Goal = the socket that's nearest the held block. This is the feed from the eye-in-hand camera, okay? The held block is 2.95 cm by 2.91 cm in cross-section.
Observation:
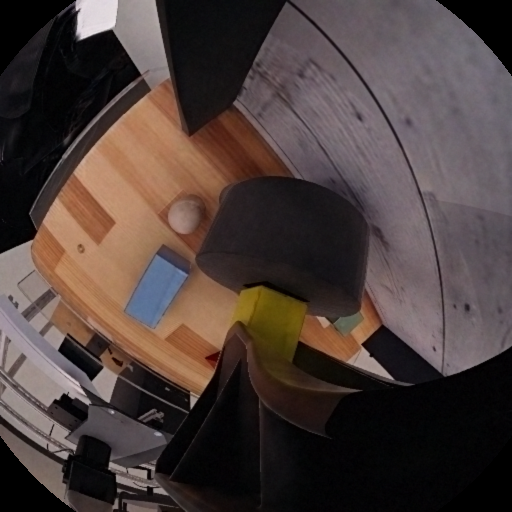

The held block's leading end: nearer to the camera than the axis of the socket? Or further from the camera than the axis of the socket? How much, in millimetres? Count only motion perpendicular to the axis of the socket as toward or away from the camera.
Unclear from this view: somewhere between 13.0 mm nearer and 2.0 mm nearer. A closer look or another angle would help.
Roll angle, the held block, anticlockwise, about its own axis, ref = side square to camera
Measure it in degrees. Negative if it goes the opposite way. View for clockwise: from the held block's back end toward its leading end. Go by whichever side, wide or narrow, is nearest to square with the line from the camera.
-25
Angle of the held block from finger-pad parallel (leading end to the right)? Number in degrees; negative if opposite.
0
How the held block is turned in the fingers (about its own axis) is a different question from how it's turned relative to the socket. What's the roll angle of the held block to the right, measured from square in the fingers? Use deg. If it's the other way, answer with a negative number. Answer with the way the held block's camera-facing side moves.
-1
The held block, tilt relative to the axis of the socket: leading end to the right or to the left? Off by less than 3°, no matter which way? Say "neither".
neither
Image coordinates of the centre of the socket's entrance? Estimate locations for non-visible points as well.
(274, 293)
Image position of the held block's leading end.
(273, 296)
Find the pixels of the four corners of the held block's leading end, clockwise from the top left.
(241, 289), (261, 284), (309, 303), (282, 305)
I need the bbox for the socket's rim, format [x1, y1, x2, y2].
[241, 280, 311, 302]
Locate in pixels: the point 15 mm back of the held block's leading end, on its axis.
(265, 322)
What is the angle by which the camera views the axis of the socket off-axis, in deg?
77
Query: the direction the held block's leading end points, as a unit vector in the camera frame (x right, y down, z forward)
[0.30, -0.89, 0.35]
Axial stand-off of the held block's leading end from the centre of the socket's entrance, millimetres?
3.0 mm
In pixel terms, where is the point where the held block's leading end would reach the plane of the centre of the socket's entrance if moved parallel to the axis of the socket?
(274, 291)
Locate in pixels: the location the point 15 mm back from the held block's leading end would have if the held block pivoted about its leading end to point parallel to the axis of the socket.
(264, 322)
